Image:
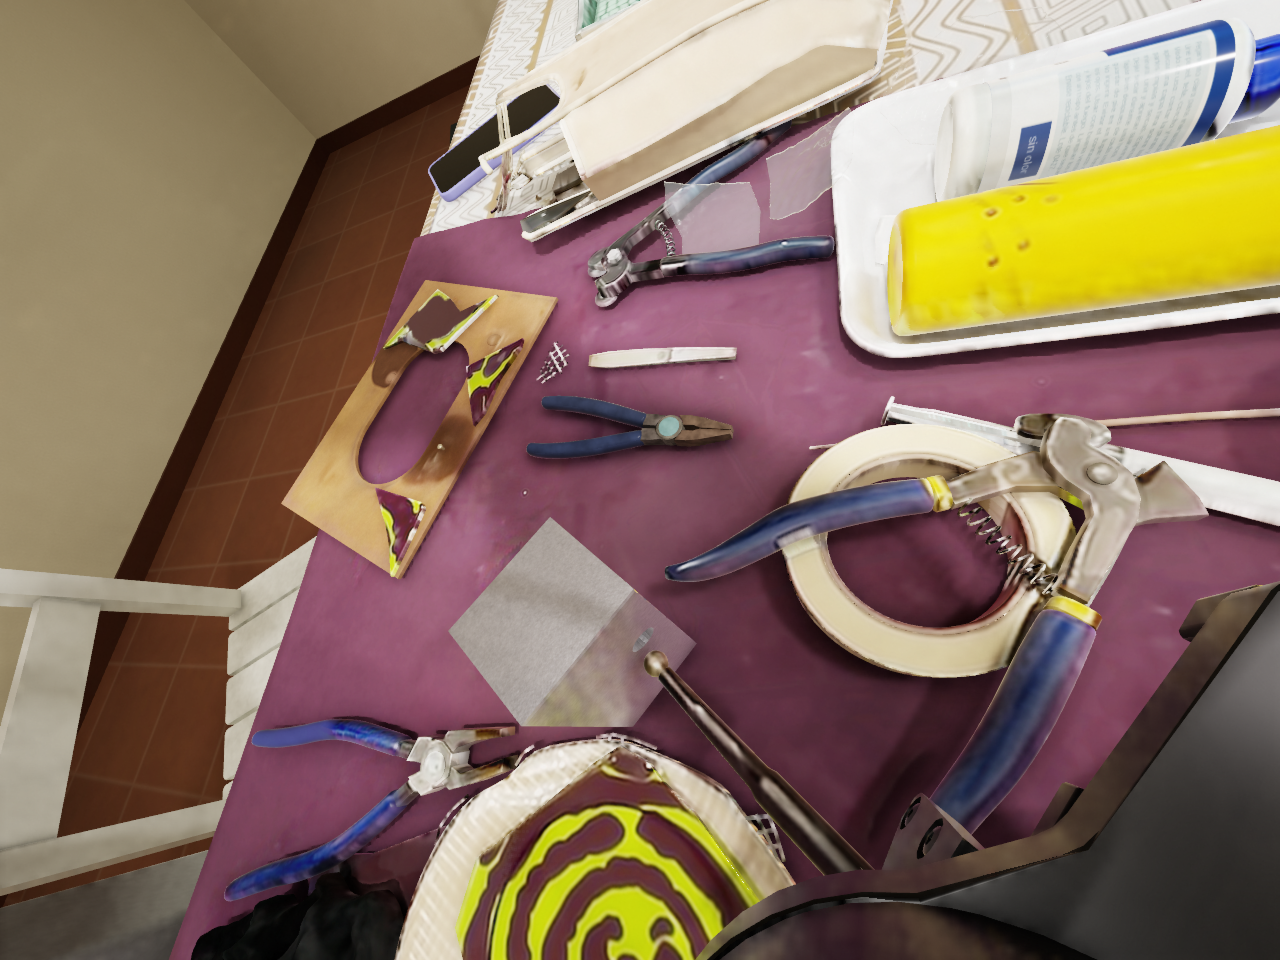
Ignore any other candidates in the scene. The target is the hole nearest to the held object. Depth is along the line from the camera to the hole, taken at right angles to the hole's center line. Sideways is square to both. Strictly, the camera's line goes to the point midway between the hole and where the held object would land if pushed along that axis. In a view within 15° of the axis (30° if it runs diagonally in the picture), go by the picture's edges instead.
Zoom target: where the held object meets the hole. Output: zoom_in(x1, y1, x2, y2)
zoom_in(570, 590, 710, 730)
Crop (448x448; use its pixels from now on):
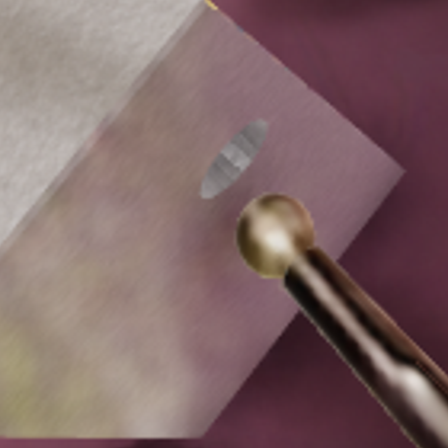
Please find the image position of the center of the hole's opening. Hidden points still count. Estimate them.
(234, 159)
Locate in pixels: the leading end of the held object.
(250, 208)
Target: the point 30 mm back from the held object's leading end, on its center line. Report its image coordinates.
(424, 394)
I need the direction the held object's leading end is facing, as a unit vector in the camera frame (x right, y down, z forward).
[-0.61, -0.41, 0.68]
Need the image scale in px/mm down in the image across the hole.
8.8
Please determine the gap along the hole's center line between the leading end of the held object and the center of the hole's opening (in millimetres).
2.3 mm
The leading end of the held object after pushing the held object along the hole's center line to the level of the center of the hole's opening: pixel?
(237, 196)
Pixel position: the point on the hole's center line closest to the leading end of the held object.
(248, 171)
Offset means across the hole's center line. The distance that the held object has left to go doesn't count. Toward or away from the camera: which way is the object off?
Away from the camera
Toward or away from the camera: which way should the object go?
Toward the camera
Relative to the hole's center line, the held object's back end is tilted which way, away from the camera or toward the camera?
Toward
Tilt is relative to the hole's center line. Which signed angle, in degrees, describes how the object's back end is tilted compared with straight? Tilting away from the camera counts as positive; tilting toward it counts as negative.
-12°
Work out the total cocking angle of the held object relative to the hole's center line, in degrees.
12°
